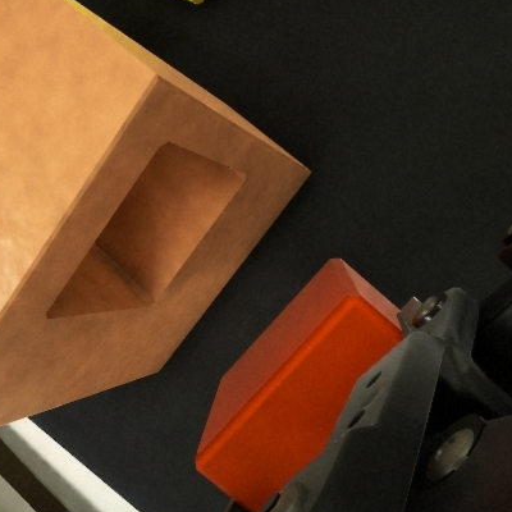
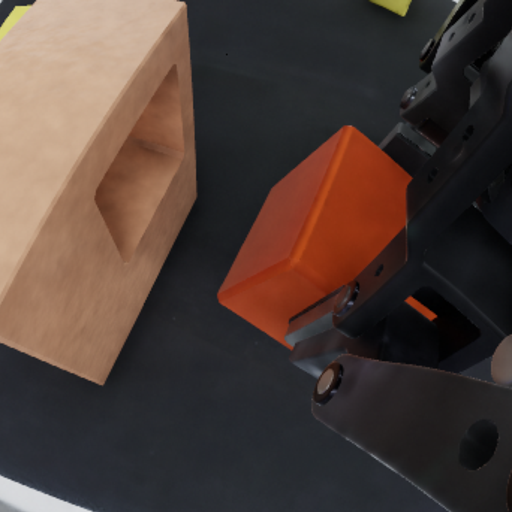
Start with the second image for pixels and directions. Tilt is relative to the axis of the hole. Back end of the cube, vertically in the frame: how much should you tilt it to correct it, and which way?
12°, up

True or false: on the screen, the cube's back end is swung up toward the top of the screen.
False

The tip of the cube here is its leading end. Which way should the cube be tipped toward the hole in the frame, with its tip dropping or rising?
dropping

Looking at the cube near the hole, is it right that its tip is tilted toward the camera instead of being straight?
Yes

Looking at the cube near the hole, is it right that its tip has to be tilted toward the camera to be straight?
No

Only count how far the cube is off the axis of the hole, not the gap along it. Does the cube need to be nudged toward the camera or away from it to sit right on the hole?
Away from it

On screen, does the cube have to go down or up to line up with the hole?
Down

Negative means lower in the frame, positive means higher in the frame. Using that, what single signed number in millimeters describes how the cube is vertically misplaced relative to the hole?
+1.4 mm
